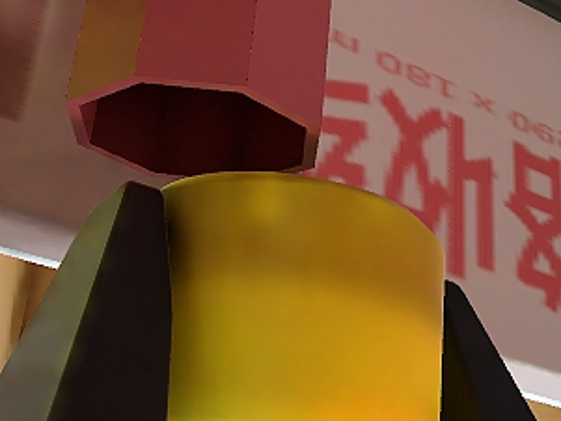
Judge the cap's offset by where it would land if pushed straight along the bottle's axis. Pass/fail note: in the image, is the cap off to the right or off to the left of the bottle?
Off to the right

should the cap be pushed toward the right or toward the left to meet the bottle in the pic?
toward the left

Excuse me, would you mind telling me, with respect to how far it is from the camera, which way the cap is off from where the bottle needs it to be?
Too far from the camera
